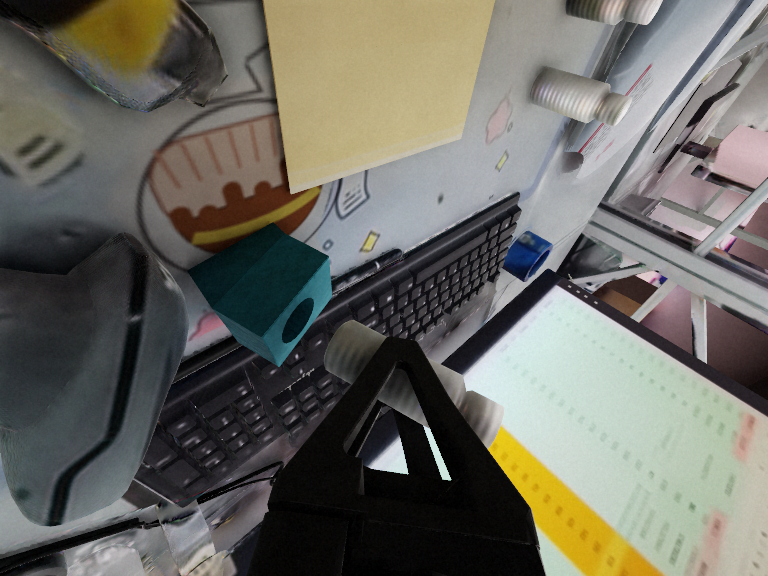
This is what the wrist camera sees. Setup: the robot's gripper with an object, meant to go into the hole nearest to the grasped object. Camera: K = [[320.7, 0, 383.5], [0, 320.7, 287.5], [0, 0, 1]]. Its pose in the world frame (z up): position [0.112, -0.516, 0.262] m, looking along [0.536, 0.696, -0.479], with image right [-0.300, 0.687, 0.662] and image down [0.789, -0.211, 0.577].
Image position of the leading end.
(337, 343)
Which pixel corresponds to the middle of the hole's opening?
(298, 320)
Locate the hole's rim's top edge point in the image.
(312, 298)
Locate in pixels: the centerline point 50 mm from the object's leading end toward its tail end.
(431, 393)
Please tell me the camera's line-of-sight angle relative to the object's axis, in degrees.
73°
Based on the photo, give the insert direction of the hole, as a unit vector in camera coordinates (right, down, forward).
[-0.87, -0.45, 0.18]
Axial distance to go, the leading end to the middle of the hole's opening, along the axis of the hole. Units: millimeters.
27.5 mm
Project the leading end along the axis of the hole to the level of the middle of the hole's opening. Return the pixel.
(290, 316)
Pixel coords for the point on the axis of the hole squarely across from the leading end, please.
(342, 345)
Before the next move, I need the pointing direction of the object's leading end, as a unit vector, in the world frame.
[0.07, -0.34, -0.94]
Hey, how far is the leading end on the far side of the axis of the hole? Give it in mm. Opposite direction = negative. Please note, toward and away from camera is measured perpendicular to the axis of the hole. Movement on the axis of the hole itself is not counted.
-12.2
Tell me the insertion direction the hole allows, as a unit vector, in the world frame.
[0.00, -0.38, -0.92]
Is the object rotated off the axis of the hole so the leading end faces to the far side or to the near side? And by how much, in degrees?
far side, 5°
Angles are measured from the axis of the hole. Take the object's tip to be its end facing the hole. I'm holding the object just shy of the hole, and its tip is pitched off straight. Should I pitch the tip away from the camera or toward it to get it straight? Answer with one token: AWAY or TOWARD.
TOWARD
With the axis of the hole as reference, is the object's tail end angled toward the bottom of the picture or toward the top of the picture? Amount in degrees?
up, 1°
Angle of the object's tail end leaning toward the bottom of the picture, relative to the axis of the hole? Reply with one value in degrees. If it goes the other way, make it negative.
-1
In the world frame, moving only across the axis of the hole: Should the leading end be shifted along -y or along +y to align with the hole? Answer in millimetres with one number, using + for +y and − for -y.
8.1
